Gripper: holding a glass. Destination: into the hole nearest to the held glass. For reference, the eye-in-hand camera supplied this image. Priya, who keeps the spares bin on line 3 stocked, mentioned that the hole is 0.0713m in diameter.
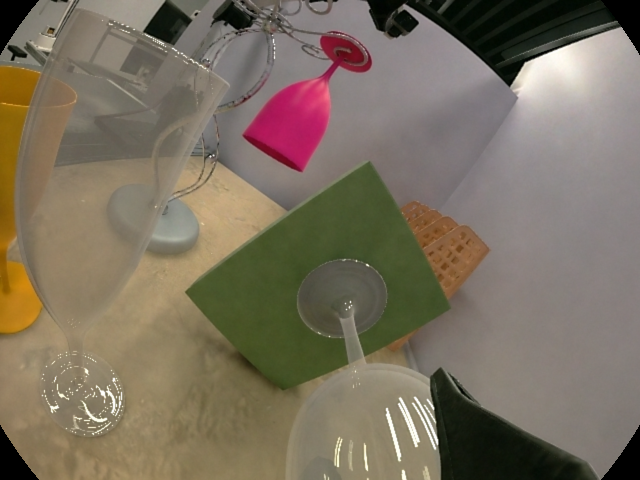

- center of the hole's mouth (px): [343, 300]
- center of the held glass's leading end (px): [342, 300]
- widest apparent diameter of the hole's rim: 89 px
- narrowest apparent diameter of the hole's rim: 75 px
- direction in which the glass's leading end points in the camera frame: [-0.04, -0.29, 0.96]
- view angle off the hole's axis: 31.7°
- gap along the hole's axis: 6 mm
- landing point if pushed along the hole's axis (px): [342, 296]
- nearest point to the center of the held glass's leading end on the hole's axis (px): [344, 305]
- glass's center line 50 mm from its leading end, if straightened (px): [345, 343]
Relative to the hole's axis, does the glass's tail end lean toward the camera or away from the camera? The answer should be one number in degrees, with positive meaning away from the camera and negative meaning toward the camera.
-0.8
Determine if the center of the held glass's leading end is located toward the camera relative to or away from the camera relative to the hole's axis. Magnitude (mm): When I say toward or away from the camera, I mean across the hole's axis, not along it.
toward, 4 mm
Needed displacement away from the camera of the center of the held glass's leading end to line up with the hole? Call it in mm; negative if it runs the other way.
+4
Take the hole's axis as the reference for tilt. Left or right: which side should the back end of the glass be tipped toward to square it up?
Left
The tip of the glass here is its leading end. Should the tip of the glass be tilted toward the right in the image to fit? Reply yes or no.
yes
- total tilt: 4.6°
